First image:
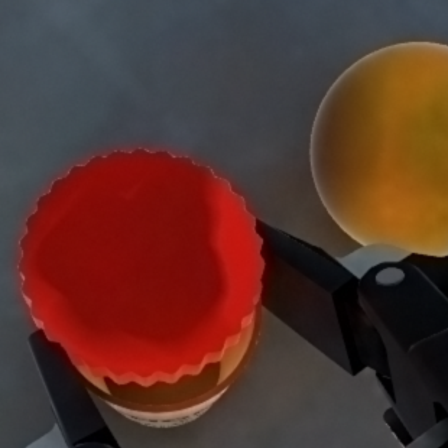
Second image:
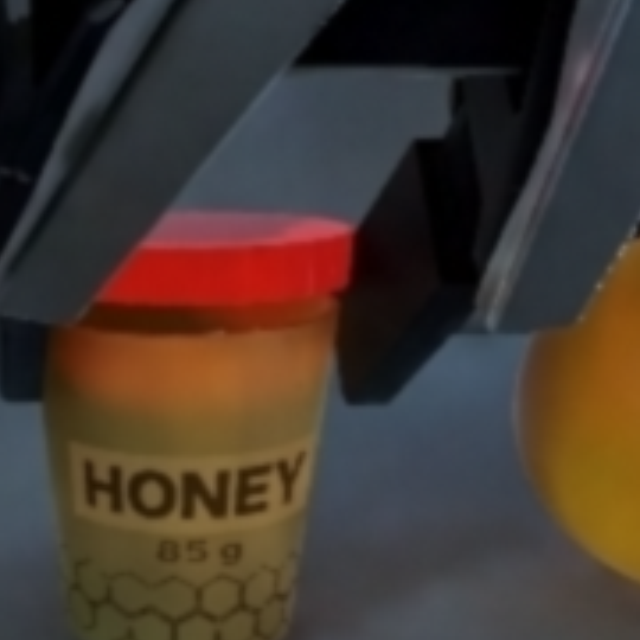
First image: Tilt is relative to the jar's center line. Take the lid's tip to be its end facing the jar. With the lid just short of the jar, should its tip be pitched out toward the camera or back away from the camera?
Back away from the camera
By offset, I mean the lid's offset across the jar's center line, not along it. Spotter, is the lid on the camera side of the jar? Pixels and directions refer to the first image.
No
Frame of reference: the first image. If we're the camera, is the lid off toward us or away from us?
away from us
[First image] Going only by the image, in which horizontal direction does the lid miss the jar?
Leftward
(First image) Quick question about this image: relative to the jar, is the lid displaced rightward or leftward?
It's displaced leftward.
